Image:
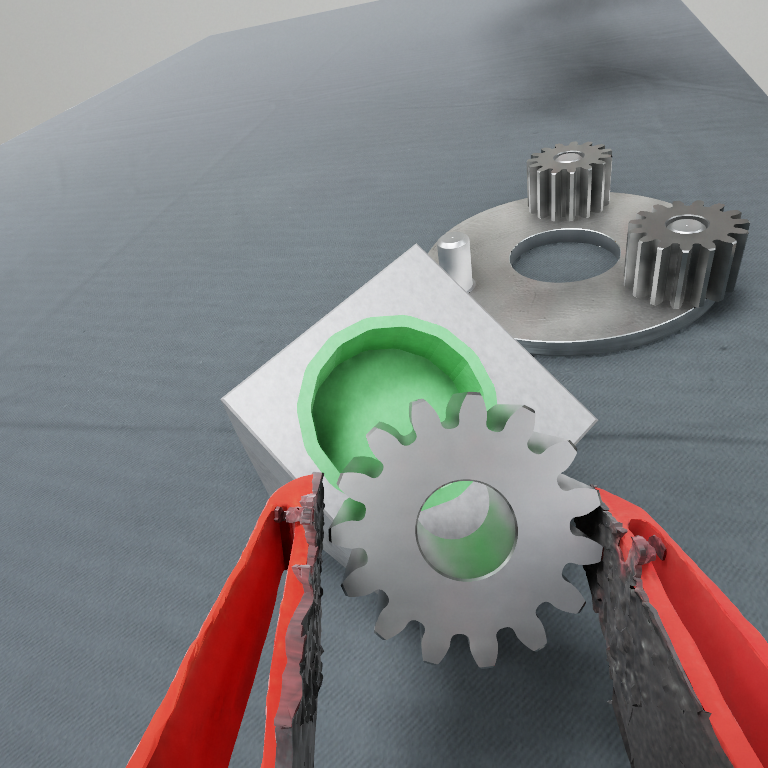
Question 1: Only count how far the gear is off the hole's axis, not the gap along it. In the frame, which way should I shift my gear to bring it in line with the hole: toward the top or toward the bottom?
top

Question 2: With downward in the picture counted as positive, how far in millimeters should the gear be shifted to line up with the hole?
-25.0 mm

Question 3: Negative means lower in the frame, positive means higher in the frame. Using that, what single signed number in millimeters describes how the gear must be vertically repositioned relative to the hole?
+25.0 mm

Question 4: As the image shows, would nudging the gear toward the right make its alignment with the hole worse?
Yes

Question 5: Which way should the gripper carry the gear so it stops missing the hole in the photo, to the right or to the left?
It should carry it to the left.

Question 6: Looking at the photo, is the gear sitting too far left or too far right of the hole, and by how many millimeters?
Too far right, 6.2 mm

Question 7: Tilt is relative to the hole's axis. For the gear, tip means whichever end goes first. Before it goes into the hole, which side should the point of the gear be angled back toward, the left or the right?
It should be angled back toward the left.

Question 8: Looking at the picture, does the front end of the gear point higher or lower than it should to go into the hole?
higher

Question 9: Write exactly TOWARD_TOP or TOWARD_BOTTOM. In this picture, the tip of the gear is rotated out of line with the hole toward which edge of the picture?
TOWARD_TOP

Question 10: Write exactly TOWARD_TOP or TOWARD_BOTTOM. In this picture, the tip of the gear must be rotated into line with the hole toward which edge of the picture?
TOWARD_BOTTOM
